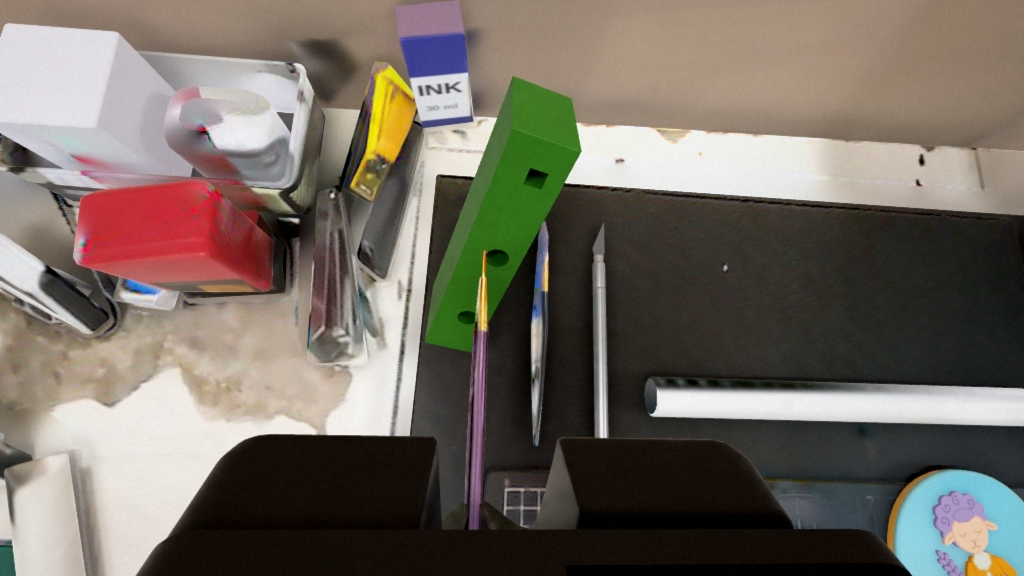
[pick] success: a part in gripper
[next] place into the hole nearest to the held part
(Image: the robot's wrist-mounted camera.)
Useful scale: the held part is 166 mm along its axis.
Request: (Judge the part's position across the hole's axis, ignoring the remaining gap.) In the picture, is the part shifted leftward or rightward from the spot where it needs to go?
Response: It's shifted leftward.
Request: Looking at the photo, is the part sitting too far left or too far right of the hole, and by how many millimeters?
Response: Too far left, 5.3 mm
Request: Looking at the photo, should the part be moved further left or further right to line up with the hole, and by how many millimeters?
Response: Further right, 5.3 mm
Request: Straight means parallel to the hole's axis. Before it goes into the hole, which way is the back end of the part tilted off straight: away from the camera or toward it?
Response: The back end is tilted 14° away from the camera.
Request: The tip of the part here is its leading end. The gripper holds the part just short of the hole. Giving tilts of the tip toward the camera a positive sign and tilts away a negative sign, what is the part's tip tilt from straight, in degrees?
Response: +14°
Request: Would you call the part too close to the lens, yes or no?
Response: Yes
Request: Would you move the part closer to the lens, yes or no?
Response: No
